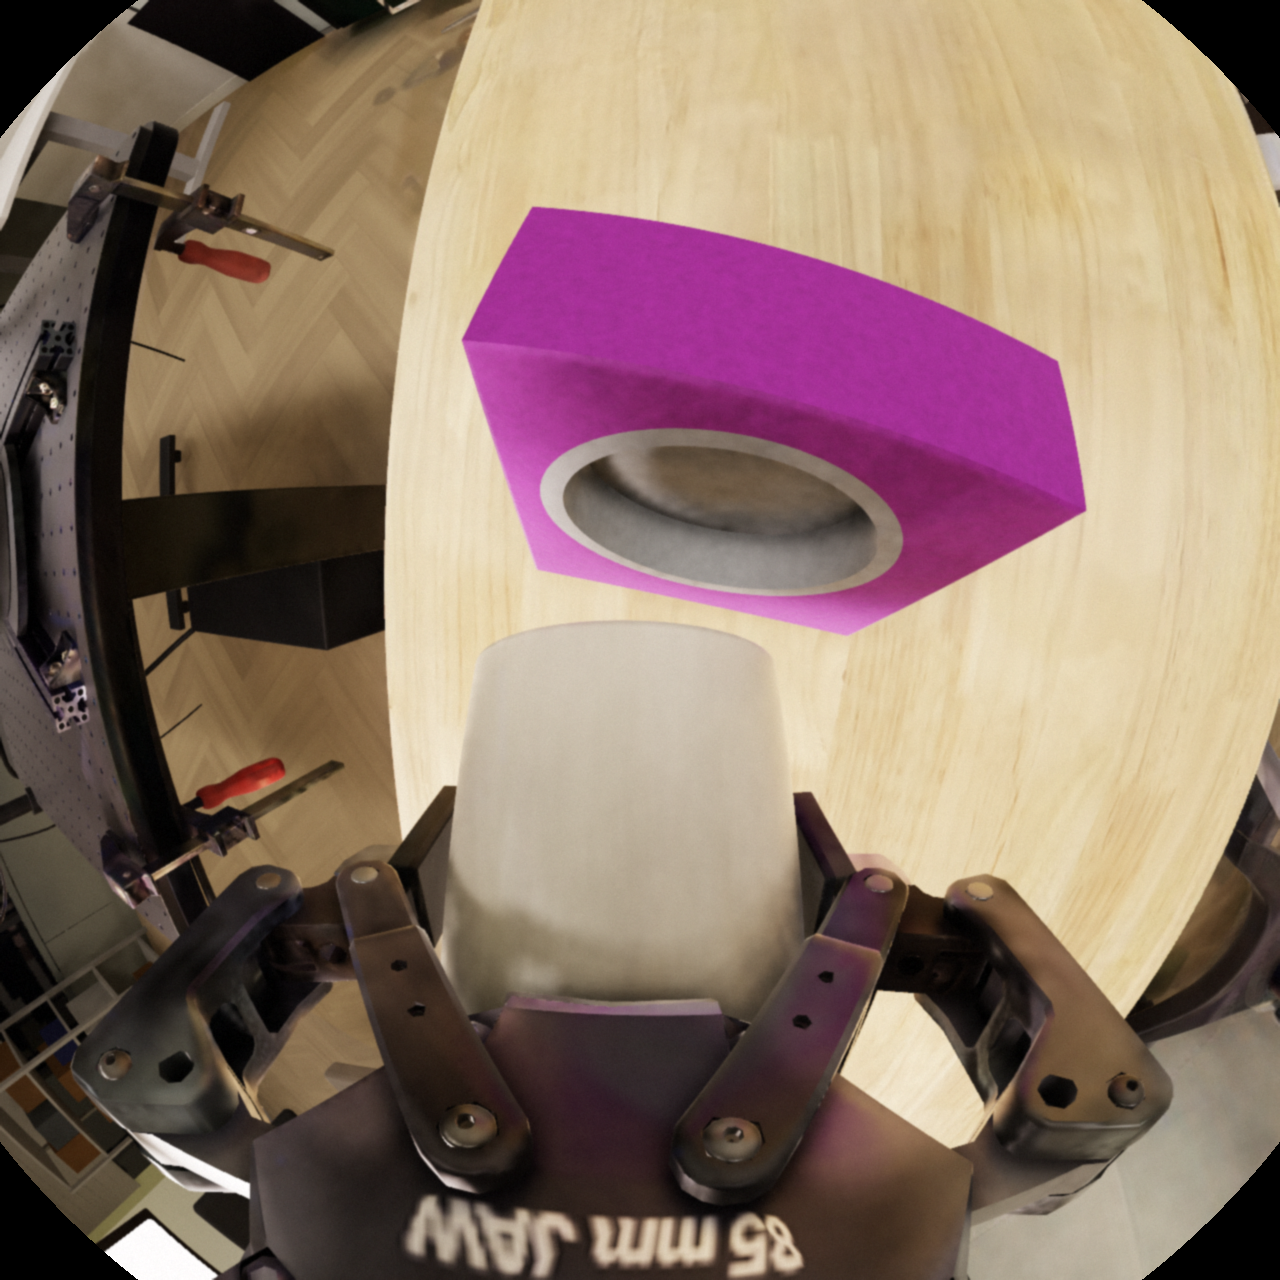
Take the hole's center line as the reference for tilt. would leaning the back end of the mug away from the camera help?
yes

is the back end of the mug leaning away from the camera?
no

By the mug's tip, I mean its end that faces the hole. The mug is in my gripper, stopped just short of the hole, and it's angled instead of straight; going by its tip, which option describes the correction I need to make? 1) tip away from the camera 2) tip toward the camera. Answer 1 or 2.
2

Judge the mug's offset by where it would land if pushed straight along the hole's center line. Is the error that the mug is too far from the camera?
Yes

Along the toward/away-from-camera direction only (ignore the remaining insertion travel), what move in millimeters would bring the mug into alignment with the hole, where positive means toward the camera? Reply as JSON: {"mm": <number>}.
{"mm": 9}

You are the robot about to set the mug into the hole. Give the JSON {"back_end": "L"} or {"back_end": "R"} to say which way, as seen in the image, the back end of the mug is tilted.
{"back_end": "R"}

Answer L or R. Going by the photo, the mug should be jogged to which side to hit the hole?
R

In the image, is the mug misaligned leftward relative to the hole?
Yes

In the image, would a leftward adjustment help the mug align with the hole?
No
